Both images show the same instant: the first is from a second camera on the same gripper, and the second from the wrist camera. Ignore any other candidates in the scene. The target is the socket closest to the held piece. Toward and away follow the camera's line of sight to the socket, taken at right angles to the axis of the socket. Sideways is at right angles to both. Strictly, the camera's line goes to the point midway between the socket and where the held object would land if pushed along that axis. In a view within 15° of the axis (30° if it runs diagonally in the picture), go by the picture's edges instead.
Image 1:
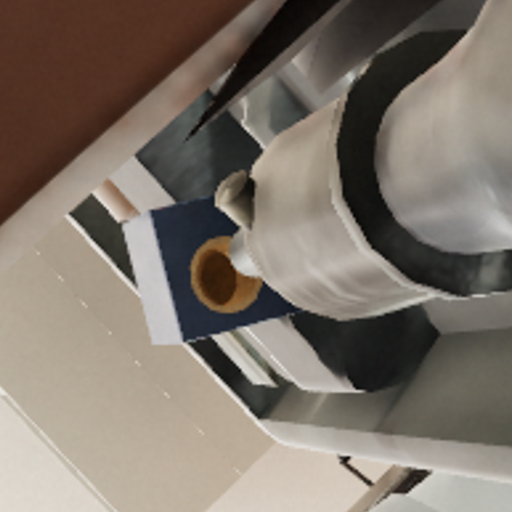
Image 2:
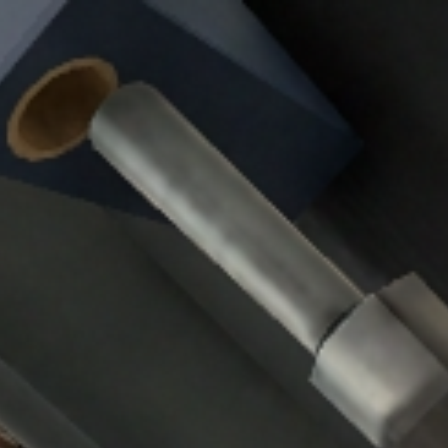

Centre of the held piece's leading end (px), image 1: (253, 251)
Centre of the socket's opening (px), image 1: (226, 274)
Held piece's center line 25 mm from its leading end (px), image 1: (301, 233)
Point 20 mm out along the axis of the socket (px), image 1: (261, 266)
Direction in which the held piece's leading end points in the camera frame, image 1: [-0.31, 0.13, 0.94]
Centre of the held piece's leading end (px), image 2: (117, 111)
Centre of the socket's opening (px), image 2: (64, 110)
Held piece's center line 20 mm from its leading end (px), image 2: (307, 305)
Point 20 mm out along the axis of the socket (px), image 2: (263, 314)
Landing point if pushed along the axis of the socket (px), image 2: (110, 103)
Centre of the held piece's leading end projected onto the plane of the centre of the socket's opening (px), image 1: (251, 252)

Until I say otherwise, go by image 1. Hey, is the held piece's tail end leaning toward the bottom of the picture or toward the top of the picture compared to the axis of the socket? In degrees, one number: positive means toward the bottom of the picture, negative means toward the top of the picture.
-1

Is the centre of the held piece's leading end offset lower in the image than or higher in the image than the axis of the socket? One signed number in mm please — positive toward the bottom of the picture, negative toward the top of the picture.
-3.4

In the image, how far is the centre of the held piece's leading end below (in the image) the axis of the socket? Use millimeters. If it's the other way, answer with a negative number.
-3.4
